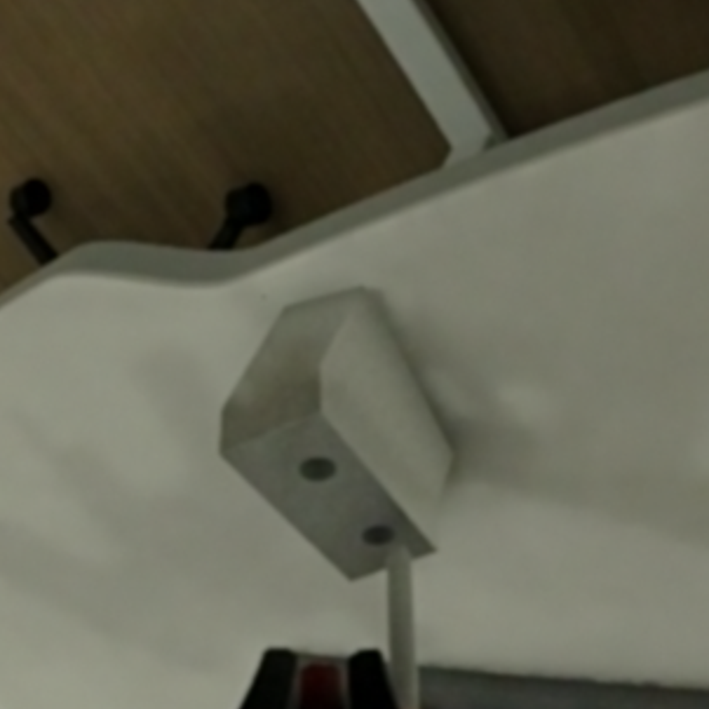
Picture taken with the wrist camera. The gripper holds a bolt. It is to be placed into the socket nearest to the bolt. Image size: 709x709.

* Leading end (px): [398, 546]
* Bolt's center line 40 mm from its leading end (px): [403, 687]
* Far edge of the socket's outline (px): [379, 545]
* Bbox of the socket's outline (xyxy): [361, 525, 395, 545]
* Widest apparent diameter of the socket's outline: 34 px
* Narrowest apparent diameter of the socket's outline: 20 px
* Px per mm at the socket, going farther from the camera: 2.4
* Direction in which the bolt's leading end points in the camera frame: [0.00, -0.70, 0.72]
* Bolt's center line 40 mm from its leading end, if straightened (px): [413, 698]
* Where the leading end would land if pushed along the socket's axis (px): [396, 527]

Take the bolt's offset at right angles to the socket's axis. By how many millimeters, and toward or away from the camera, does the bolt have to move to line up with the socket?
2.6 mm away from the camera.

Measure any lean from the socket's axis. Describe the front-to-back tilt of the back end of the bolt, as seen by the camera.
Leaning toward the camera

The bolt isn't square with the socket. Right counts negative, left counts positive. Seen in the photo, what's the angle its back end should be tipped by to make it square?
-3°

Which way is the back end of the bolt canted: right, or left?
It's canted left.
